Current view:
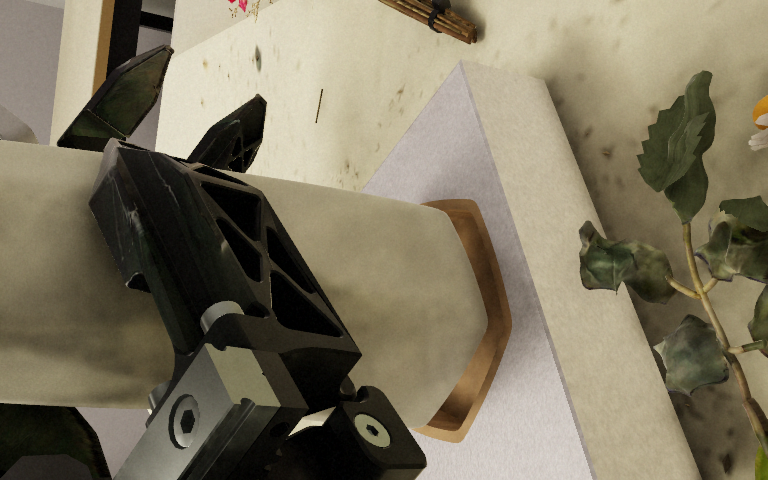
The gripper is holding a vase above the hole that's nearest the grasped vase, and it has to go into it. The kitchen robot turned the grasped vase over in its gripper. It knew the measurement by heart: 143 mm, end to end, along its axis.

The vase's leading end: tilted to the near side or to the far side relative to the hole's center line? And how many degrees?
Far side, 22°
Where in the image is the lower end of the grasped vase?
x=389, y=313
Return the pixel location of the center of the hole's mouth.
x=430, y=316
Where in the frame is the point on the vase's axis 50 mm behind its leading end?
x=275, y=300
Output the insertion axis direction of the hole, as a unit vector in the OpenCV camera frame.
[0.87, 0.09, 0.48]
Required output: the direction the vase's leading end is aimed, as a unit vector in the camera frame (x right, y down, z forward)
[0.62, 0.15, 0.77]
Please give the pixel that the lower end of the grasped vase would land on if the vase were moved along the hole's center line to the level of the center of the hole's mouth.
x=429, y=315
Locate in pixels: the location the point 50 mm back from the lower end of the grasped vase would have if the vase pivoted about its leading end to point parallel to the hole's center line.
x=238, y=305
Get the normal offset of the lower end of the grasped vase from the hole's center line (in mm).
0.8 mm
